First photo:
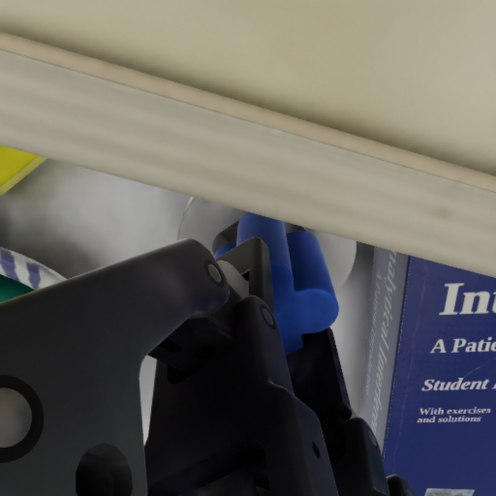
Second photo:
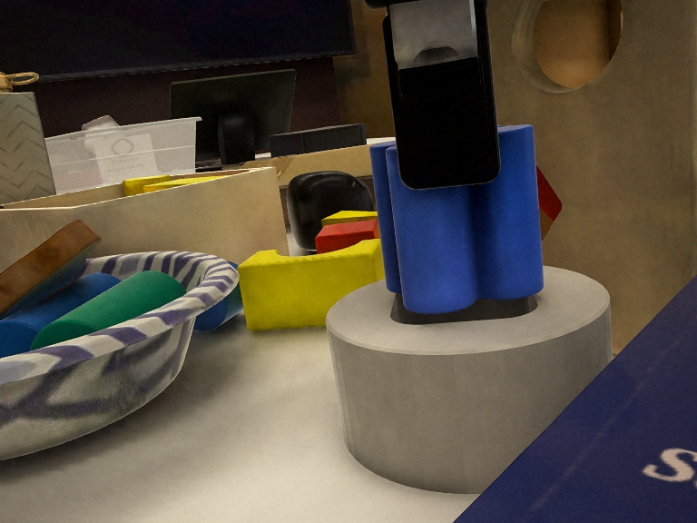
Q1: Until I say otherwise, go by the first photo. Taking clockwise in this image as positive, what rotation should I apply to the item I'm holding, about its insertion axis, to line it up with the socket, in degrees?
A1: +19°
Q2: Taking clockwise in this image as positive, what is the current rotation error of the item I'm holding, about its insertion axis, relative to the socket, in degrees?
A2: -19°
